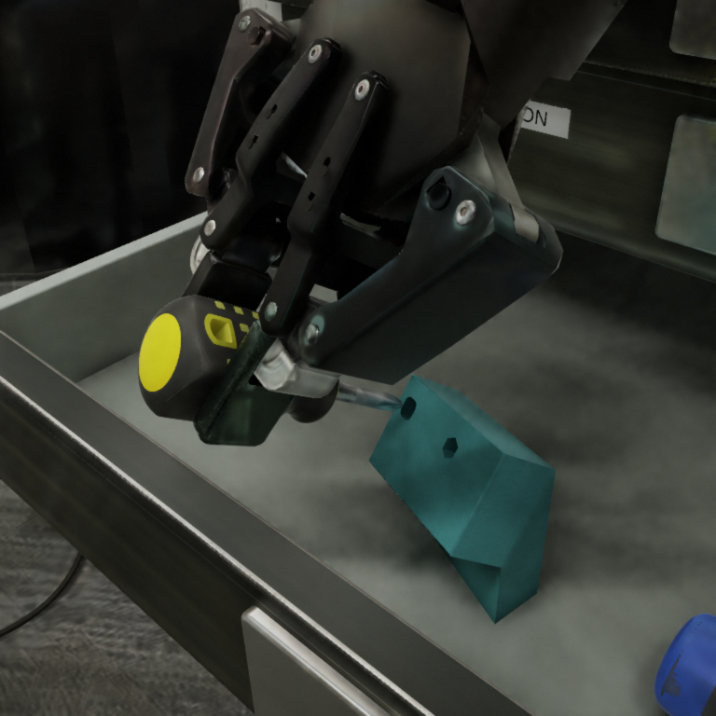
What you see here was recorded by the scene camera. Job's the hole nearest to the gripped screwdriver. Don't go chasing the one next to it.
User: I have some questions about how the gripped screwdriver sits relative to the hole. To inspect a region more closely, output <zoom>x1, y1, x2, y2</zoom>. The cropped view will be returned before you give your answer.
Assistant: <zoom>310, 310, 450, 450</zoom>
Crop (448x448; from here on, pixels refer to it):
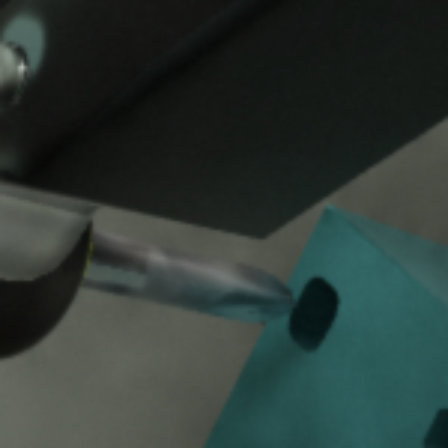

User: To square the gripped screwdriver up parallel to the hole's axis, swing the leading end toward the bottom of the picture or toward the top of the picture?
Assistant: down

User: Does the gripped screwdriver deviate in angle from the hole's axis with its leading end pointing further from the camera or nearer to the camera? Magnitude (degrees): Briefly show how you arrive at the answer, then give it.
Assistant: Leading end at (288, 303)
20 mm back along its center line: (158, 274)
If it were straight, that would be at (141, 254)
The difference has a component of 19.2 px nearer to the camera
At about 4.99 px/mm, that's 19.2 / 4.99 = 3.8 mm
Its rear end leans asin(3.8 / 20) = 11° that way, so its leading end points further from the camera
=> further, 11 degrees
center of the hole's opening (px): (313, 313)
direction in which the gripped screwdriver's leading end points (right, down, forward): [0.72, 0.19, 0.67]
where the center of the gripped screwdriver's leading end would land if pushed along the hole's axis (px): (310, 310)
